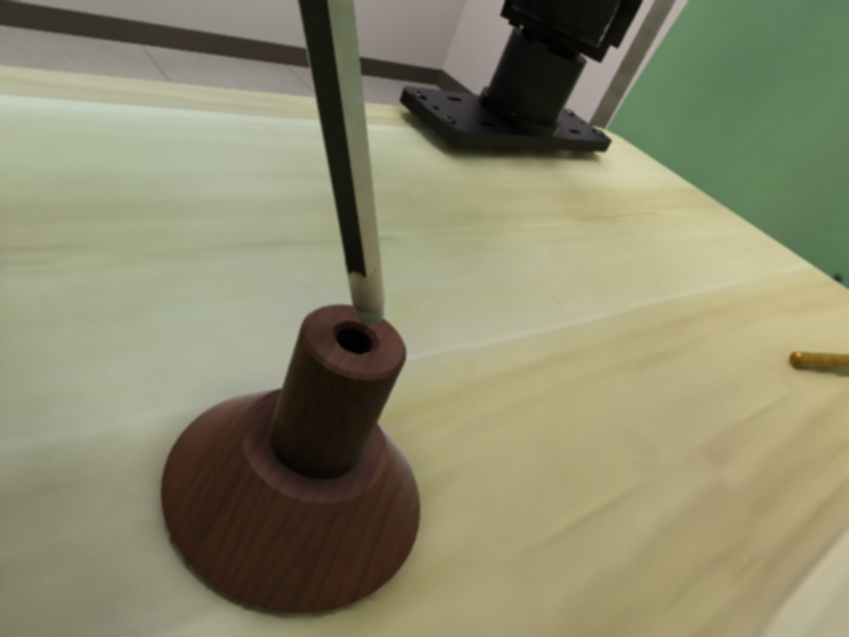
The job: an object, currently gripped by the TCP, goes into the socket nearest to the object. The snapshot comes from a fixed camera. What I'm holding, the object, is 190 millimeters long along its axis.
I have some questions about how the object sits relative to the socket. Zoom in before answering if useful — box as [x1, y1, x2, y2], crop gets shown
[340, 190, 540, 390]
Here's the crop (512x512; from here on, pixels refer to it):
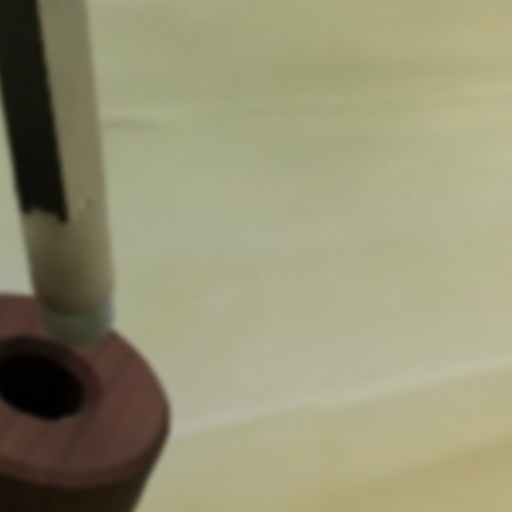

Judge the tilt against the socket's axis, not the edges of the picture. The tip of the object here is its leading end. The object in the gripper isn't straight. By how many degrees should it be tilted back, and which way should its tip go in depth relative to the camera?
23°, tip toward the camera

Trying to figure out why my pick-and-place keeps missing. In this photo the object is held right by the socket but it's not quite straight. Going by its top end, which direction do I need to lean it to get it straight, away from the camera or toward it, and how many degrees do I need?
Away from the camera, 23°

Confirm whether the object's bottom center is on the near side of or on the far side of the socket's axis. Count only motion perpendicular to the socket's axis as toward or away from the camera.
Far side

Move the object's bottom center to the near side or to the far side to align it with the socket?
Near side

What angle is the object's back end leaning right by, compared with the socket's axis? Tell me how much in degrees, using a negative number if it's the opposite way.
-16

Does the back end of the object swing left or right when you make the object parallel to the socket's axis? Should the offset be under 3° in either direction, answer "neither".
Right
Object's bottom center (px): (79, 322)
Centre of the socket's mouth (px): (41, 377)
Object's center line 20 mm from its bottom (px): (59, 184)
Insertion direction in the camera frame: [-0.34, 0.75, 0.57]
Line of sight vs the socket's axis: 51°
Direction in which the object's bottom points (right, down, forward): [0.01, 0.55, 0.83]

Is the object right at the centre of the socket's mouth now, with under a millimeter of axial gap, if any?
No
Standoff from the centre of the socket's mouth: 5.6 mm
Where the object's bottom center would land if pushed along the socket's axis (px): (62, 366)
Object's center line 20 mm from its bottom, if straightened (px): (148, 144)
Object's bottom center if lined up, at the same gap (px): (59, 331)
